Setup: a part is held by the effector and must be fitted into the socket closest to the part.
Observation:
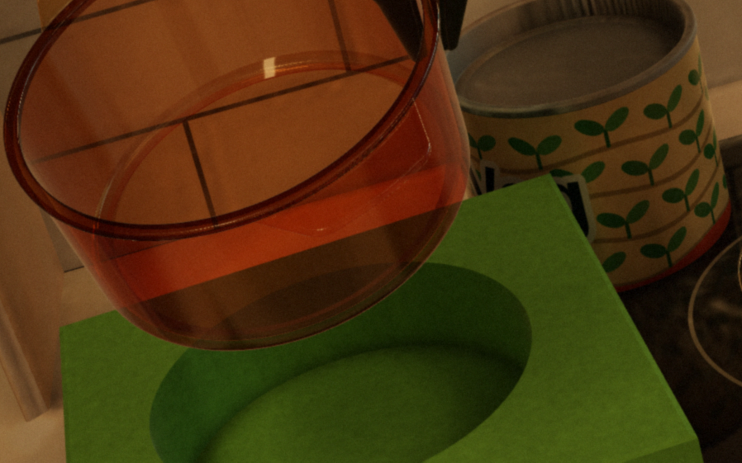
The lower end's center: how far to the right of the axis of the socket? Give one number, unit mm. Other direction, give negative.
0

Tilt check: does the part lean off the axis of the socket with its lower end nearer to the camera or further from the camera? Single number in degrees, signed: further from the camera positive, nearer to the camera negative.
16

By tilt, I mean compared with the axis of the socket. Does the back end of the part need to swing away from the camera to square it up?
Yes

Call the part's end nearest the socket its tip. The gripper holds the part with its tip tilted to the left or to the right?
The tip is tilted to the right.
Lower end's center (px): [280, 199]
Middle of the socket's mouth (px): [338, 371]
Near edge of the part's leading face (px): [330, 334]
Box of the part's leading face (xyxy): [96, 61, 470, 355]
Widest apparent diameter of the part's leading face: 393 px
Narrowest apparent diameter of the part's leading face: 267 px
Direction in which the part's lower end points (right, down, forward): [0.27, 0.67, 0.70]
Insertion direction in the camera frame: [0.25, 0.85, 0.47]
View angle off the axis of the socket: 58°
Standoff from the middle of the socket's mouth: 43 mm
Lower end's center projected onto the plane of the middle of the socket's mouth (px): [336, 371]
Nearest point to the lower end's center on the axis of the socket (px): [283, 199]
